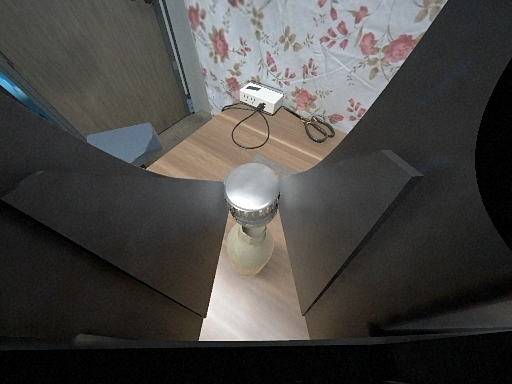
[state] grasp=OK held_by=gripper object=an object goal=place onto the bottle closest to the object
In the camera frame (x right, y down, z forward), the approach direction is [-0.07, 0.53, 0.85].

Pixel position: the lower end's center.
(254, 206)
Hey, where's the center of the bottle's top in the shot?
(253, 225)
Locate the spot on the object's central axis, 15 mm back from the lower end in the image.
(252, 196)
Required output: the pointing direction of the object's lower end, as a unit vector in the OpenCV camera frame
[0.05, 0.50, 0.87]
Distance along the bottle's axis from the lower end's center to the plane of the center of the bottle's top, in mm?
Hard to tell at this size: roughly 39 to 57 mm. A closer look would settle it.
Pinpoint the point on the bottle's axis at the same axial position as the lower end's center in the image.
(257, 198)
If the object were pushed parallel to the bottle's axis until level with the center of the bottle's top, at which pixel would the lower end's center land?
(250, 230)
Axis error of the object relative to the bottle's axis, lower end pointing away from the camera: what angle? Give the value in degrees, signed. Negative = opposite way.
2.8
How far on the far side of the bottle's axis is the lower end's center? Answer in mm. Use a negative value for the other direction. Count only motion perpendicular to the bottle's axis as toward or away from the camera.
-6.2
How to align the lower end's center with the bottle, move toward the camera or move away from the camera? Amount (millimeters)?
6.2 mm away
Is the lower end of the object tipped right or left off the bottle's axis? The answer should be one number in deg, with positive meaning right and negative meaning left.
6.4
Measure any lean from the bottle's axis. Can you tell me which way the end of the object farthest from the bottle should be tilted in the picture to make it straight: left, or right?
Right
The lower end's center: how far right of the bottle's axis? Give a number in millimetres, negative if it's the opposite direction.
-1.4
